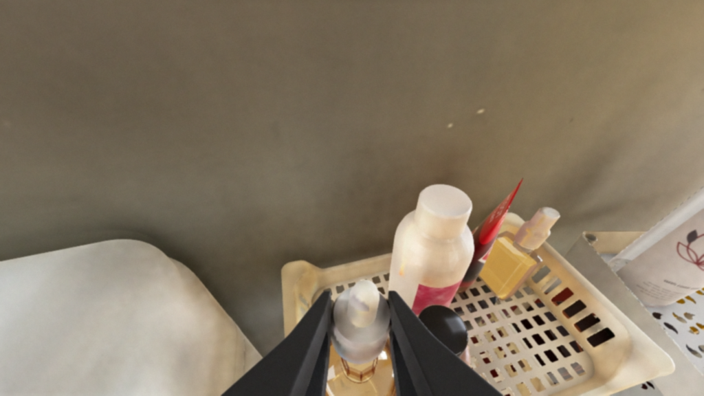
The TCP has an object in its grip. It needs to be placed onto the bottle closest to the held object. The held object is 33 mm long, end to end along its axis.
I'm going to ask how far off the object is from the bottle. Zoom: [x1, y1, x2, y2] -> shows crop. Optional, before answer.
[280, 256, 420, 396]
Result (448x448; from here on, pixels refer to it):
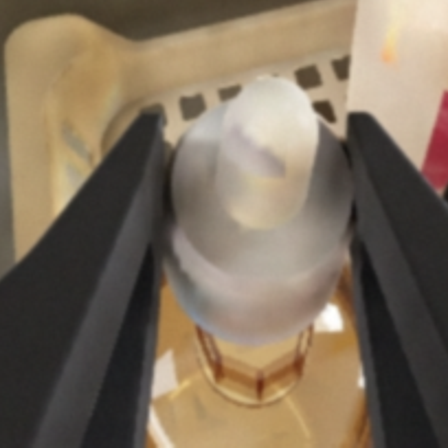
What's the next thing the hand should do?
Move the object 1.7 mm away from the camera. Then slide it straight on.
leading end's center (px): [252, 239]
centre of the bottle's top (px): [254, 306]
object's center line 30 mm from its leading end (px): [253, 133]
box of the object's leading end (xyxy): [161, 150, 343, 346]
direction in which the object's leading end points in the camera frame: [0.02, 0.74, 0.67]
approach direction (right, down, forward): [0.02, 0.75, 0.66]
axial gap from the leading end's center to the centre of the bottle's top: 32.2 mm
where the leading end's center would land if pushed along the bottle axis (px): [253, 318]
